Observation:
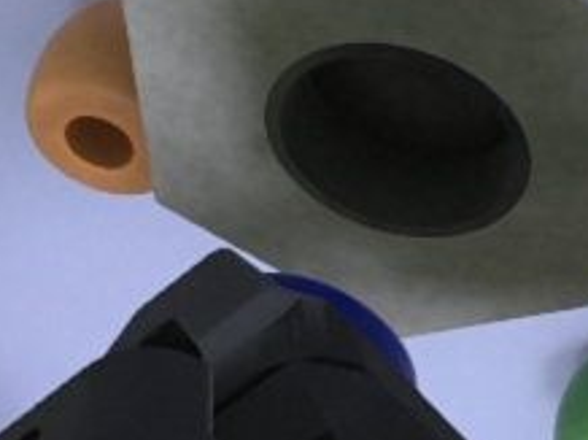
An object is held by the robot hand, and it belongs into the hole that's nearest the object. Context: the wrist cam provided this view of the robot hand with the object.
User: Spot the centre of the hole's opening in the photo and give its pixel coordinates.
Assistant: (395, 144)

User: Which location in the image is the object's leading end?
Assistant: (323, 337)

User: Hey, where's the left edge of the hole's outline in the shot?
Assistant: (280, 106)

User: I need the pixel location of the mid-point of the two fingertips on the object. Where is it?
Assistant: (270, 369)

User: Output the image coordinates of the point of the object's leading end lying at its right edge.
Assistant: (419, 386)

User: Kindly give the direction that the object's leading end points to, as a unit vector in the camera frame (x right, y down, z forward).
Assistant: [0.45, -0.65, 0.61]

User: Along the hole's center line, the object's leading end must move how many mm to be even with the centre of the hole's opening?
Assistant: 26 mm

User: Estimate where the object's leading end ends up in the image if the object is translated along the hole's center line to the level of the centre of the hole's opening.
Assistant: (376, 180)

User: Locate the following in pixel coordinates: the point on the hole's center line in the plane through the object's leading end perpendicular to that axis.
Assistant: (342, 303)

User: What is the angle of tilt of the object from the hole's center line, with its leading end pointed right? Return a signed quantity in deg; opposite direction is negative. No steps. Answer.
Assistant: 9

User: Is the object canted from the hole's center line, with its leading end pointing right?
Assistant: Yes

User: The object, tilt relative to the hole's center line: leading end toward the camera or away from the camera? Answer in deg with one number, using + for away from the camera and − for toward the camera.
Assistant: -4

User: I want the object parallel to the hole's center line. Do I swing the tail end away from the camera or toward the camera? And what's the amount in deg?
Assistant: Toward, 4°

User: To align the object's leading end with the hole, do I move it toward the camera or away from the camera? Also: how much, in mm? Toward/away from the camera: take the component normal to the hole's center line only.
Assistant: Toward, 8 mm
